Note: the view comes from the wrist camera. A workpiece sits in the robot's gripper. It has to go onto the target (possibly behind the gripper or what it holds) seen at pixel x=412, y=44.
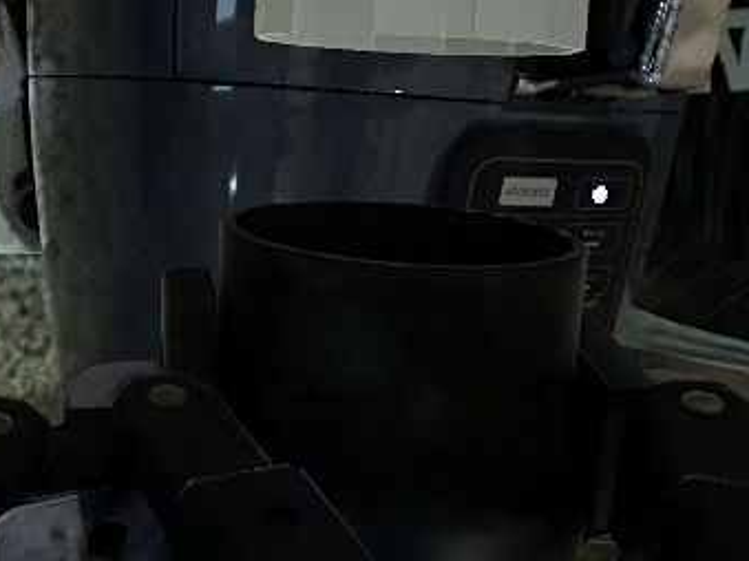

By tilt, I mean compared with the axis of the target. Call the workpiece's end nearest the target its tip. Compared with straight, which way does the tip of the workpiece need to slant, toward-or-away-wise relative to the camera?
Away from the camera
